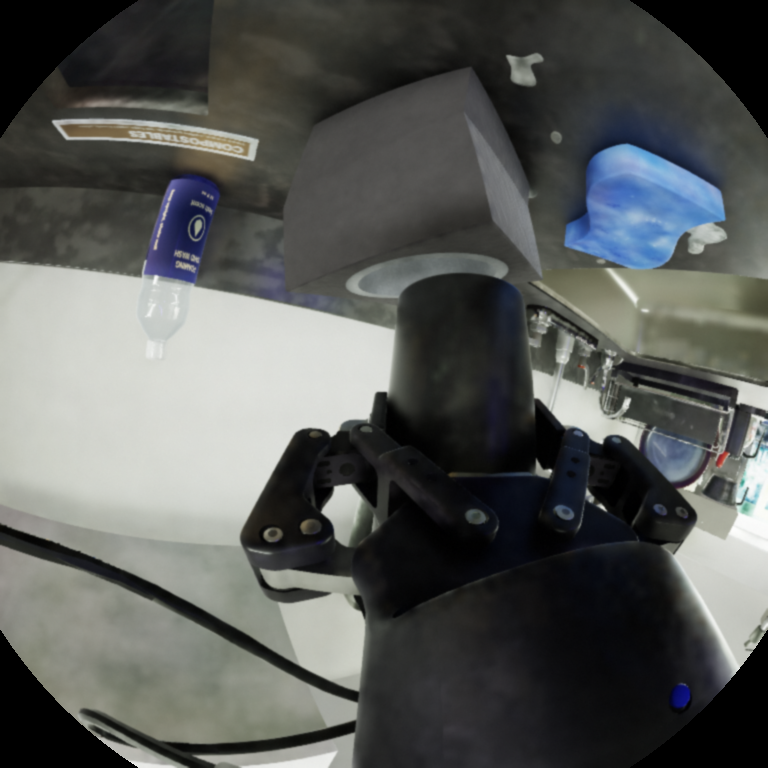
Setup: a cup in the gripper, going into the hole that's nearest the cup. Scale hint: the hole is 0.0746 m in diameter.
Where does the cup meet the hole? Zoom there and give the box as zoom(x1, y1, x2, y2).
zoom(300, 170, 600, 470)
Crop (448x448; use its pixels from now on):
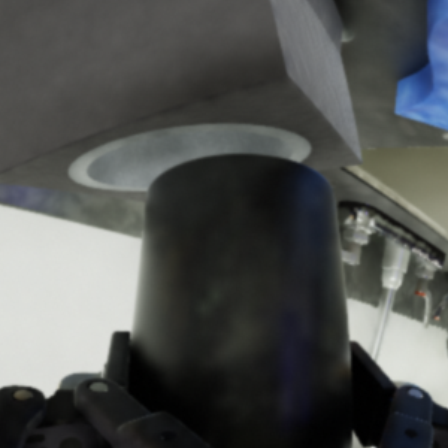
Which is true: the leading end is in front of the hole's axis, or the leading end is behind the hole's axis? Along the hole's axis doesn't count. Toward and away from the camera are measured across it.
Behind
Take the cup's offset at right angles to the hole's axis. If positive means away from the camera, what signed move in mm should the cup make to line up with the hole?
-6.0 mm
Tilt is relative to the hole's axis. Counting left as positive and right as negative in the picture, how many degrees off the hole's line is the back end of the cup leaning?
6°
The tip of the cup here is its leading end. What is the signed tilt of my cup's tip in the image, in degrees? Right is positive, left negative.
6°
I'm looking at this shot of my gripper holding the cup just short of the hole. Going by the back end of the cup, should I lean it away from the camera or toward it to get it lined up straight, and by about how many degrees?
Away from the camera, 14°
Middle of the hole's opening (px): (190, 164)
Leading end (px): (240, 194)
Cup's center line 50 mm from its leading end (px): (240, 329)
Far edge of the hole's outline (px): (196, 184)
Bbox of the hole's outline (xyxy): [86, 131, 293, 187]
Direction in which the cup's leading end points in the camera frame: [0.05, -0.99, 0.14]
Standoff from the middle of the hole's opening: 11.8 mm
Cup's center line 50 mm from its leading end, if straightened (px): (253, 329)
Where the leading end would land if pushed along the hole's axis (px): (236, 163)
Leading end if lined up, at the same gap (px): (194, 196)
